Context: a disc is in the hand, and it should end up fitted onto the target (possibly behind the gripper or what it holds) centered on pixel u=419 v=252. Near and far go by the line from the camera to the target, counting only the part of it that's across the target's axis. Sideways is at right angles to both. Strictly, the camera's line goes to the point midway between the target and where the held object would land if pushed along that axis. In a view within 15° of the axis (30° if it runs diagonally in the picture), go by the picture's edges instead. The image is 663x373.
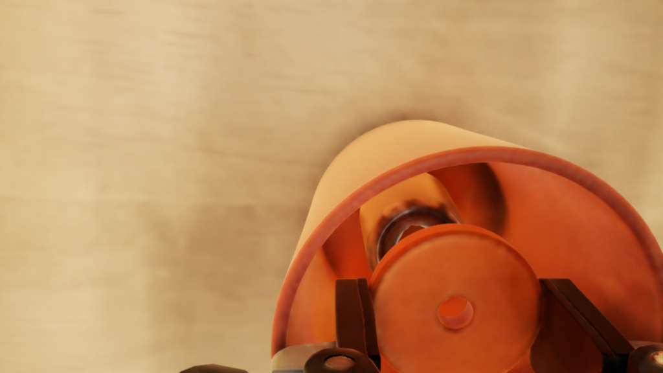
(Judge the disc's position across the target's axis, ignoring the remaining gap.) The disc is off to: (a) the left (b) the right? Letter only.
b
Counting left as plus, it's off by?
-2.3 mm
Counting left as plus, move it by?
2.3 mm
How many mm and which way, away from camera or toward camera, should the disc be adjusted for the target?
2.1 mm toward the camera.
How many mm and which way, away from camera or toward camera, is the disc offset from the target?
2.1 mm away from the camera.
